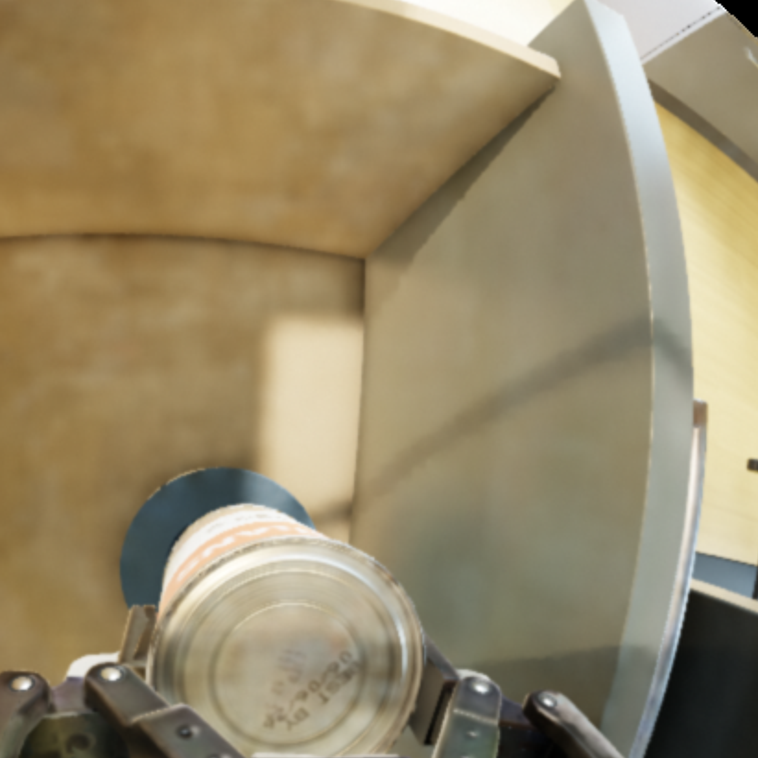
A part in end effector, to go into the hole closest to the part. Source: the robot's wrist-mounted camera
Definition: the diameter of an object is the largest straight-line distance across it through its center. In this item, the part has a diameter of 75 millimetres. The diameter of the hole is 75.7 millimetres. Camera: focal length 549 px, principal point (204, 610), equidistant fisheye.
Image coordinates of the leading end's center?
(246, 587)

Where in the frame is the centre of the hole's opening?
(223, 571)

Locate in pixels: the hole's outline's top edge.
(223, 512)

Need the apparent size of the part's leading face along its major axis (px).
165

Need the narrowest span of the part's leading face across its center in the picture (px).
159

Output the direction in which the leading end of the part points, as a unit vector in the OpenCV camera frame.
[-0.03, -0.26, 0.97]

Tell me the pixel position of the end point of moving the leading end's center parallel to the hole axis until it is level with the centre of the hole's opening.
(223, 552)

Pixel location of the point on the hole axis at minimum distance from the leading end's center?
(244, 613)

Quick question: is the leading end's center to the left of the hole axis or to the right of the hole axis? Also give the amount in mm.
0 mm

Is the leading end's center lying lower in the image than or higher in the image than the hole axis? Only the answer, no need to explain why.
Higher

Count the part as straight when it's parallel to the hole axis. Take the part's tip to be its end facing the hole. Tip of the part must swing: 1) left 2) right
1

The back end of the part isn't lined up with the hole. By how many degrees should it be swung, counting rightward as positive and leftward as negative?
+1.5°

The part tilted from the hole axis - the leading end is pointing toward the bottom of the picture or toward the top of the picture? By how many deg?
0.3° up
